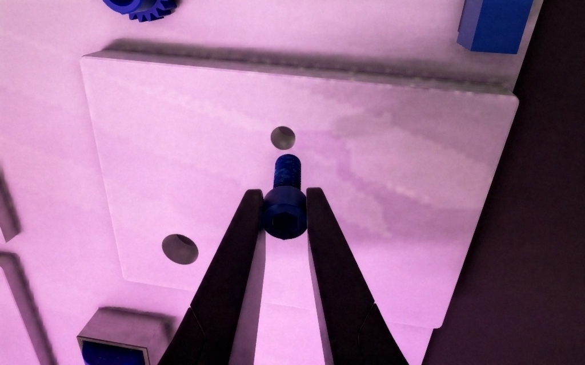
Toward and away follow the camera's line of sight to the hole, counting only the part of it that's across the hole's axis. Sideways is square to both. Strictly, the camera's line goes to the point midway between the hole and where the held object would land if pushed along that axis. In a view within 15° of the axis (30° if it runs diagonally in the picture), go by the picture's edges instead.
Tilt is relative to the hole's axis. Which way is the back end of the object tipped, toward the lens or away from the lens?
Away from the lens
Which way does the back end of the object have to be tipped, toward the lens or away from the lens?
Toward the lens
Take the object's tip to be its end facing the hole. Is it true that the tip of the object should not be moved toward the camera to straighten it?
Yes
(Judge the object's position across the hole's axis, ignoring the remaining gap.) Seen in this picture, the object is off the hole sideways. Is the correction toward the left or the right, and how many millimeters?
Toward the left, 4.9 mm
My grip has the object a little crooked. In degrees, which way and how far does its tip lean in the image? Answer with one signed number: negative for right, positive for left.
9°
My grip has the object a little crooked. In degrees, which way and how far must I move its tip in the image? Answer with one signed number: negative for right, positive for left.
-9°
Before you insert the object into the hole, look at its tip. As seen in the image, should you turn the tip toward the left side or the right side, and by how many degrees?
The right side, 9 degrees
